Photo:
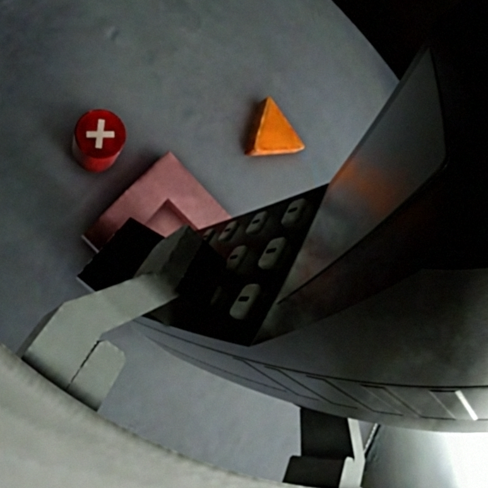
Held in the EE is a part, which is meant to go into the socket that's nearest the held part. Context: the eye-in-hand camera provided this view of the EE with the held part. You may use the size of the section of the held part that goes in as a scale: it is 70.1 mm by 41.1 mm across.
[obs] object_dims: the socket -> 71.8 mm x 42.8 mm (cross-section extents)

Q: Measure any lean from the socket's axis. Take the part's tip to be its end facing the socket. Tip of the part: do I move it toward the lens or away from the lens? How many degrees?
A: Away from the lens, 2.0°
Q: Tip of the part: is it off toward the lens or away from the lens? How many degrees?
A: Toward the lens, 2.0°
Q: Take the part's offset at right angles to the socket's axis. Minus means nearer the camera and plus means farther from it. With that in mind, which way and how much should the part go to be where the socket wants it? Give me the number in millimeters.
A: +26.0 mm
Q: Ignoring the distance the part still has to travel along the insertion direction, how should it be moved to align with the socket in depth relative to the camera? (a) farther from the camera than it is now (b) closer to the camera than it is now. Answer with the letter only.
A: a
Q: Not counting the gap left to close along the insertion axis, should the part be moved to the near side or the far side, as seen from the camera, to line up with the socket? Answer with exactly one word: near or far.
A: far
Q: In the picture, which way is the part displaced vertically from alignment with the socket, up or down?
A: Down
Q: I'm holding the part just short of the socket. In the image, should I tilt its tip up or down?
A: Up
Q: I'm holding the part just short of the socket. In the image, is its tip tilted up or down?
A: Down
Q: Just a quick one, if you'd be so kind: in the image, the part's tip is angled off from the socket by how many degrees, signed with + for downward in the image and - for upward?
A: +5.0°
